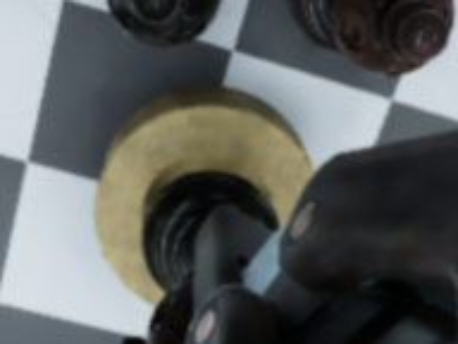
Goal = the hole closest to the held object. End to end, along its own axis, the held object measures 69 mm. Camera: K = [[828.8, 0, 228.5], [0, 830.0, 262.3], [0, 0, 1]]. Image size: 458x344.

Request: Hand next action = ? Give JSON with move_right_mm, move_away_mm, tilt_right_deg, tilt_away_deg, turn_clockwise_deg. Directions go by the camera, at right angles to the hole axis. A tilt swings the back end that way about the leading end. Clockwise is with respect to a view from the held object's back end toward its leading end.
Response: {"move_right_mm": -0.4, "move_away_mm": 2.5, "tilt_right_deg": 1, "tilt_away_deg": -1, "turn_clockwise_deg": 0}
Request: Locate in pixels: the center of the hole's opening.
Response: (209, 218)
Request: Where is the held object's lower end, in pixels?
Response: (212, 233)
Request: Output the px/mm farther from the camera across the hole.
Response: 4.2
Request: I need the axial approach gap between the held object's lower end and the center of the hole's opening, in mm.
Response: 15.1 mm
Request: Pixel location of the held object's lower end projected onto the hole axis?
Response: (211, 245)
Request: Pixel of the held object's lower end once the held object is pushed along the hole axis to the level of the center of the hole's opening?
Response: (210, 208)
